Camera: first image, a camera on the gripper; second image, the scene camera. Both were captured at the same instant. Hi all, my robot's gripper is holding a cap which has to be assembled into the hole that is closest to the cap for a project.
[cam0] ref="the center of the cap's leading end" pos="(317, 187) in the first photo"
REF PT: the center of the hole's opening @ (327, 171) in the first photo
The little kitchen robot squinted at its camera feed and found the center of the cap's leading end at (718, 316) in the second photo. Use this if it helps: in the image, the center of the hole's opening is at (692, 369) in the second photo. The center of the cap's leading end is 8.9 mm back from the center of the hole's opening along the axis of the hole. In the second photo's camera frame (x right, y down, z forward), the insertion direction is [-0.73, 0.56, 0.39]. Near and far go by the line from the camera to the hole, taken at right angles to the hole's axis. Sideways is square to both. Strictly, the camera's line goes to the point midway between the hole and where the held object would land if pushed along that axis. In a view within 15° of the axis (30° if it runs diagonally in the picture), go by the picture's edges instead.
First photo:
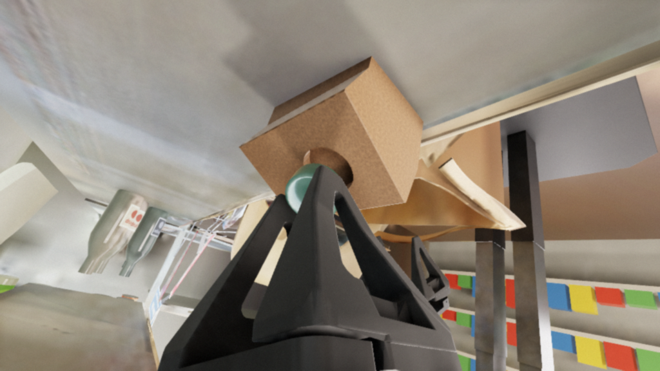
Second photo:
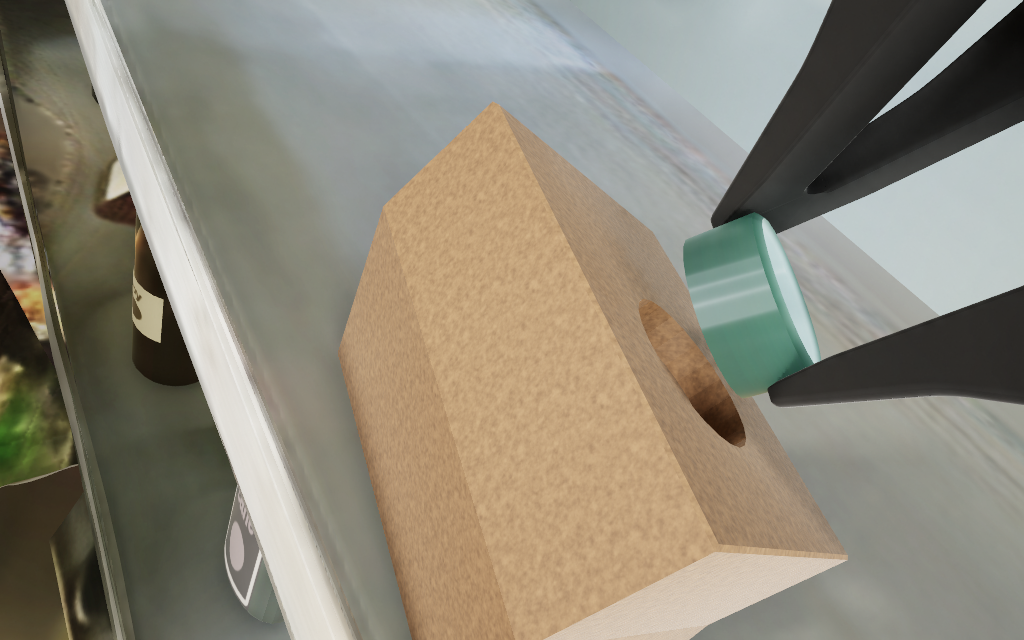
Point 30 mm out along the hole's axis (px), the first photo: (299, 207)
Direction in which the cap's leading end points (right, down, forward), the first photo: [0.24, -0.48, 0.84]
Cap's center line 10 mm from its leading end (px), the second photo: (779, 296)
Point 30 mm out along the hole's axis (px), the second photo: (855, 265)
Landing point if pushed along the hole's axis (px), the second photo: (674, 346)
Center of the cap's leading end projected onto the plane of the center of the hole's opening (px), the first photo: (325, 177)
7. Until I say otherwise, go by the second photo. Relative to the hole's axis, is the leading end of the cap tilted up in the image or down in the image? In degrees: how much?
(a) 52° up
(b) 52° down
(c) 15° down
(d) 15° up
d
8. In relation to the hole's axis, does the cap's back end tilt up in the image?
No
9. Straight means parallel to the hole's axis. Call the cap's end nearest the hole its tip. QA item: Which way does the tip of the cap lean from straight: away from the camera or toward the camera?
The tip leans 4° away from the camera.
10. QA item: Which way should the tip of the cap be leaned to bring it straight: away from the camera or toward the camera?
The tip should be leaned 4° toward the camera.
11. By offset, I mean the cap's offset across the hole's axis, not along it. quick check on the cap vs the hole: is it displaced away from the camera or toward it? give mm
toward the camera, 1.2 mm
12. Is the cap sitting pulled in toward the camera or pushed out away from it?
Pulled in toward the camera, 1.2 mm.
